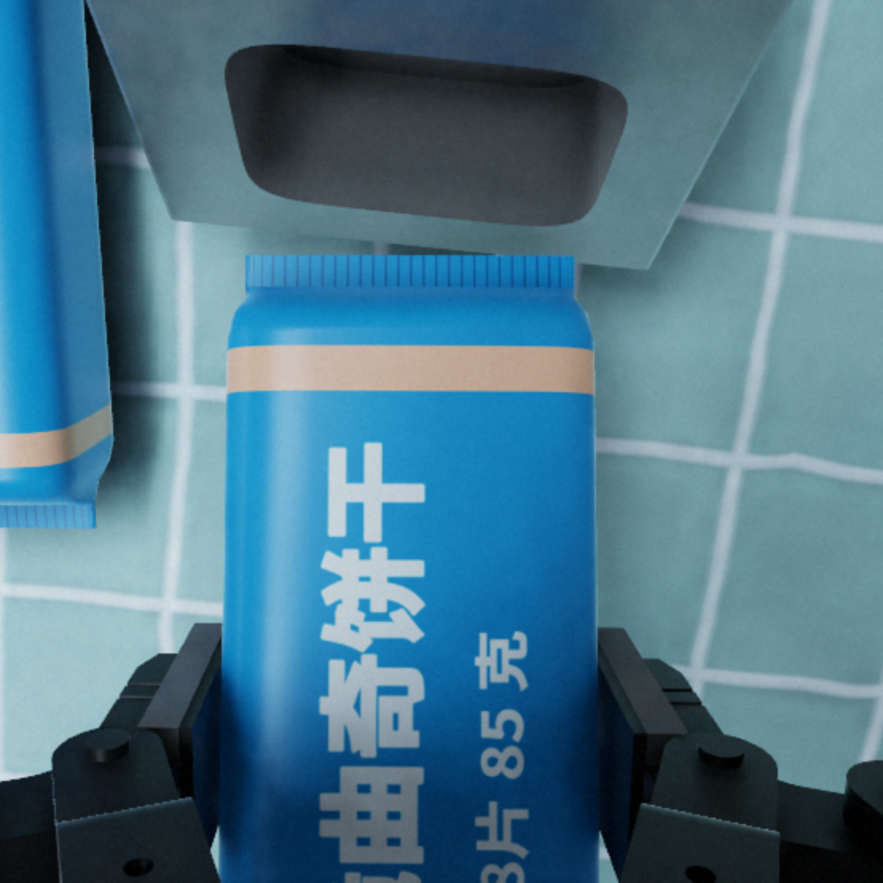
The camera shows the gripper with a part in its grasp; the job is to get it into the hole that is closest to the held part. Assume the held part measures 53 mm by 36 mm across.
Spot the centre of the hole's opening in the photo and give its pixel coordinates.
(421, 146)
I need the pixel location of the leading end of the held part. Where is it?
(409, 255)
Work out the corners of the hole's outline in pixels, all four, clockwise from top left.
(213, 35), (643, 78), (584, 232), (250, 197)
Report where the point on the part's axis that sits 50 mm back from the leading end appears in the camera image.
(408, 580)
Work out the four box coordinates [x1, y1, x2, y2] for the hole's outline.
[213, 35, 643, 232]
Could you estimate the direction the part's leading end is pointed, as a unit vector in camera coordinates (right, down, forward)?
[0.01, -1.00, 0.07]
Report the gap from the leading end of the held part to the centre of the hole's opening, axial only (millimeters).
8.9 mm
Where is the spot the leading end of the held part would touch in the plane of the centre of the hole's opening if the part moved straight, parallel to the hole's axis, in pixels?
(415, 206)
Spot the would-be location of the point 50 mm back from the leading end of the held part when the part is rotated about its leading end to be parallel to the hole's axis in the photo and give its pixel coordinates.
(370, 574)
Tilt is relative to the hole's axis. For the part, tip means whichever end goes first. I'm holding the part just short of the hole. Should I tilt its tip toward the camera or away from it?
Away from the camera.
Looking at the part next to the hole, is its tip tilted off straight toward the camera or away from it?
Its tip is tilted off toward the camera.
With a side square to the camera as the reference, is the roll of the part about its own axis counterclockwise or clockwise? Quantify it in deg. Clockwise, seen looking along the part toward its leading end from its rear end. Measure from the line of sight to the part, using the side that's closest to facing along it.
Clockwise, 1°
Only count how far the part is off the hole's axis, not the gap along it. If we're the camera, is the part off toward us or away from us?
away from us
